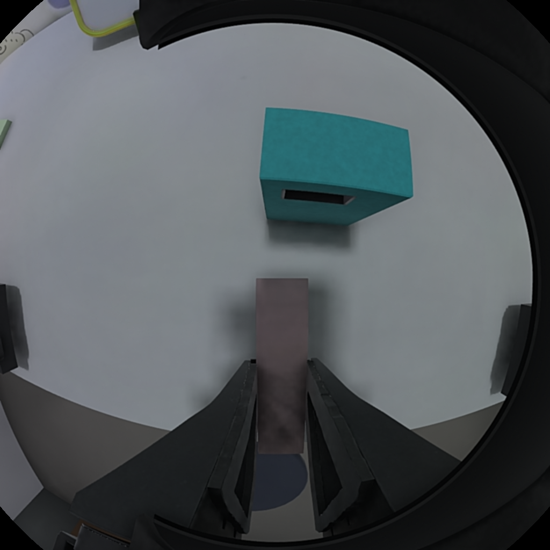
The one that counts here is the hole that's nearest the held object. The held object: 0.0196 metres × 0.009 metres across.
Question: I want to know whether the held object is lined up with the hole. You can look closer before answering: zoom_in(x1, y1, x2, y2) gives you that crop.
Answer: zoom_in(140, 140, 480, 480)
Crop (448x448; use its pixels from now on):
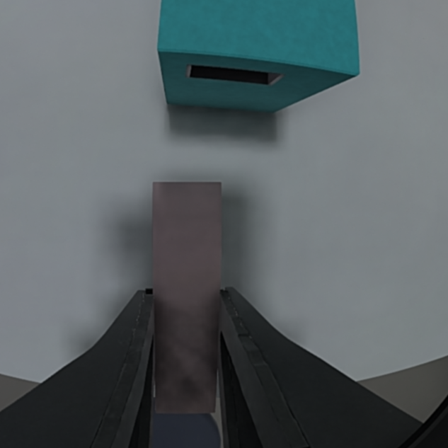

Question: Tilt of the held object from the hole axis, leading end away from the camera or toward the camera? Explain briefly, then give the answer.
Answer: Leading end at (186, 182)
50 mm back along its center line: (185, 341)
If it were straight, that would be at (176, 332)
The difference has a component of 9.5 px toward the camera
At about 1.56 px/mm, that's 9.5 / 1.56 = 6.1 mm
Its back end leans asin(6.1 / 50) = 7° that way, so its leading end points away from the camera
Answer: away

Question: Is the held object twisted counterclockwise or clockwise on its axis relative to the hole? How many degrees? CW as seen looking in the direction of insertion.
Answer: 1° counterclockwise

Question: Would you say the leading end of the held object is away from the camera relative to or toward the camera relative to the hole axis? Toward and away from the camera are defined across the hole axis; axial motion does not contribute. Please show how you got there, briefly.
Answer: Leading end at (186, 182), hole at (233, 75)
Gap along the axis ≈ 30.4 mm
Pushed straight in, it lands at (193, 81)
Its miss has a component of 8.9 px away from the camera
Scale that way ≈ 0.85 px/mm
Offset = 8.9 / 0.85 = 10.5 mm
Answer: away

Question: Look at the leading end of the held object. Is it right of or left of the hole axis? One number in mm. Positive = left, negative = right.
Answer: 11.2

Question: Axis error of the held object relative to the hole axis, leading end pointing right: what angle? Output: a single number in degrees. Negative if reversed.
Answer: -4

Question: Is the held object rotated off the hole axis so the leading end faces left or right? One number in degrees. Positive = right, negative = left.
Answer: -4
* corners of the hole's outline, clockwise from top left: (191, 65), (281, 74), (268, 84), (189, 77)
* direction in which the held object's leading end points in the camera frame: [0.00, -1.00, 0.07]
